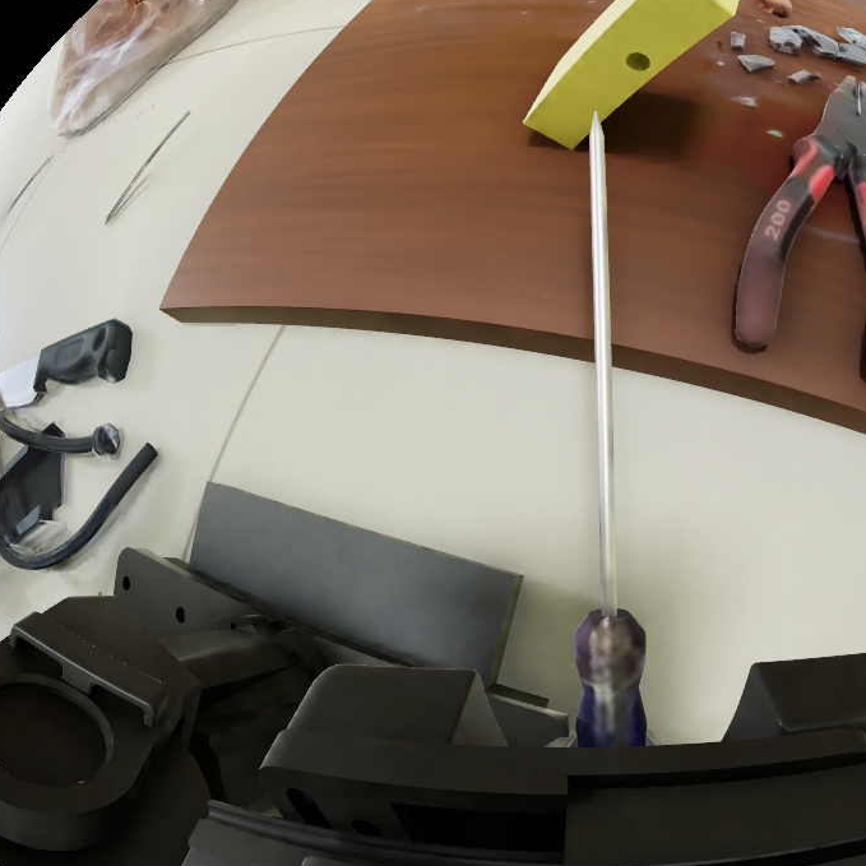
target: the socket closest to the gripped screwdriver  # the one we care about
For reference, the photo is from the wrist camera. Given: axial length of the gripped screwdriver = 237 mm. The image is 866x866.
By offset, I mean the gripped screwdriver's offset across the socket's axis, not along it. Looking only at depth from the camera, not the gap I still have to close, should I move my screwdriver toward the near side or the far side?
Toward the near side.

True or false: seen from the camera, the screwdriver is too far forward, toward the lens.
False

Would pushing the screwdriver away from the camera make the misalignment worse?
Yes

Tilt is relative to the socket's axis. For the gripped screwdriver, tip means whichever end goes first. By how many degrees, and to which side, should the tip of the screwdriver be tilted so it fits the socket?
18.9° to the right

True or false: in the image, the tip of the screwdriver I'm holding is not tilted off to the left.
False

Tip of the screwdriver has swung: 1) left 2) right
1

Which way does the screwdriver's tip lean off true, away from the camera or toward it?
Toward

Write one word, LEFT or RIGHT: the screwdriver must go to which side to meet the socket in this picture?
RIGHT
